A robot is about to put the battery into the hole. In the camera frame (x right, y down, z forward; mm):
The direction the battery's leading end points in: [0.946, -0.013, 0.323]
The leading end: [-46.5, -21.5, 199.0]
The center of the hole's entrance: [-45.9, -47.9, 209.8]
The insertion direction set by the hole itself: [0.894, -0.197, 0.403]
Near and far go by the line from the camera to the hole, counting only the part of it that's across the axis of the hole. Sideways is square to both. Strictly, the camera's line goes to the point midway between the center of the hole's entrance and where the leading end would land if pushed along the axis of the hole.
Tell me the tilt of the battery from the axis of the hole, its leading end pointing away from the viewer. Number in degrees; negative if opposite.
-7
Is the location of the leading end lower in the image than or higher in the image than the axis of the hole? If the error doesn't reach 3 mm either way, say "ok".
Lower
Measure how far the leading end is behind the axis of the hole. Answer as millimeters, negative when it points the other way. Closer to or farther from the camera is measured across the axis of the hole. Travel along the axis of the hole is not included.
-12.6
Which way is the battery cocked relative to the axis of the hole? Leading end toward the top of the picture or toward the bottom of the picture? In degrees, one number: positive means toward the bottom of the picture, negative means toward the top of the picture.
10
